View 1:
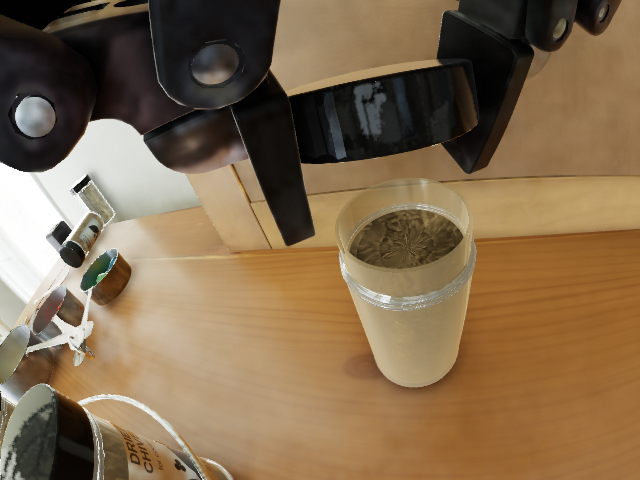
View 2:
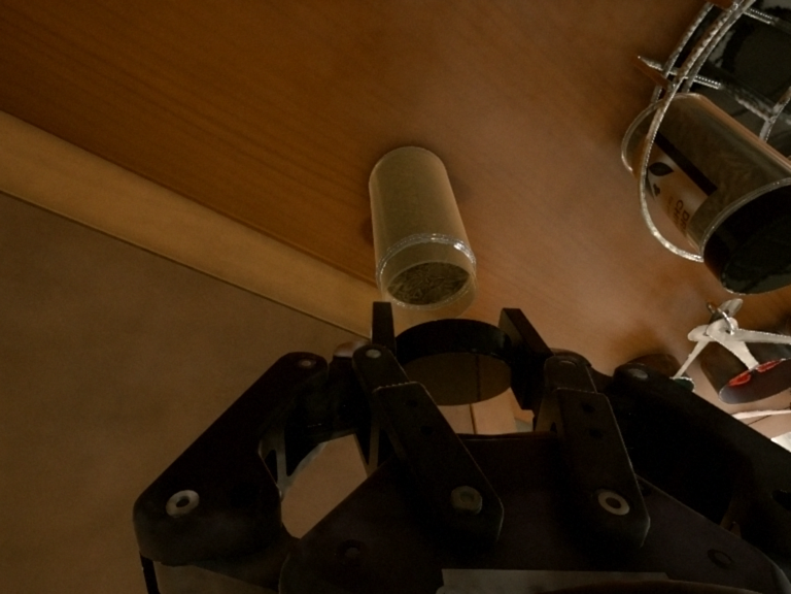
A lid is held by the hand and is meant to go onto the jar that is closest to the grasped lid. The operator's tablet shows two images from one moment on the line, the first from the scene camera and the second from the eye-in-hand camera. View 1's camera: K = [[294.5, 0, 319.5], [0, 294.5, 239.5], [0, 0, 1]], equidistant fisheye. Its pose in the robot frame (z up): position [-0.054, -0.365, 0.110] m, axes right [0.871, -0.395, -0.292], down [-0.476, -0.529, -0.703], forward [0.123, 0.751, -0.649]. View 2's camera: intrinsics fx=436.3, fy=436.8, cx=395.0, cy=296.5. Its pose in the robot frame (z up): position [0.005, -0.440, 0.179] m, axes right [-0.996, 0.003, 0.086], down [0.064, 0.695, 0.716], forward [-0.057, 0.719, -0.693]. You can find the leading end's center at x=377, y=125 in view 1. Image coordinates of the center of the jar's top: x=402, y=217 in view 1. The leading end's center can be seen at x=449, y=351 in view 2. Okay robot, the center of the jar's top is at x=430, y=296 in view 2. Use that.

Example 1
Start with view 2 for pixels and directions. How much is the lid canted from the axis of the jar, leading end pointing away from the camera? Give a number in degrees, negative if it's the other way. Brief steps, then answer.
If it were straight, the lid would be seen about 54° from end-on
It's seen about 61° from end-on
Its rear end leans 61 - 54 = 7° away from the camera, so its leading end points toward the camera
Answer: -7
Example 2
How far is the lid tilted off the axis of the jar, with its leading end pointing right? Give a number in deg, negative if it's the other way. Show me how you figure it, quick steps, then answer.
Leading end at x=449, y=351
10 mm back along its center line: x=451, y=376
If it were straight, that would be at x=454, y=374
The difference has a component of 3.2 px left
At about 2.84 px/mm, that's 3.2 / 2.84 = 1.1 mm
Its rear end leans asin(1.1 / 10) = 6° that way, so its leading end points right
Answer: 6
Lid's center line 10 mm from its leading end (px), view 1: x=367, y=82
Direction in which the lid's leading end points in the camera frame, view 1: [0.27, 0.81, 0.52]
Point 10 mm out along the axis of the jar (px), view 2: x=434, y=314
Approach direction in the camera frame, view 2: [-0.09, -0.72, 0.69]
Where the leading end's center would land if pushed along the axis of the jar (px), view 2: x=437, y=294
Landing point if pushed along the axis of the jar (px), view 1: x=396, y=222
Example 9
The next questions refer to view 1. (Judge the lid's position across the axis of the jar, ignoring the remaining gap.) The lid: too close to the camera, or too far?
Too close
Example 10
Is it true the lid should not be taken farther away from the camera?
No
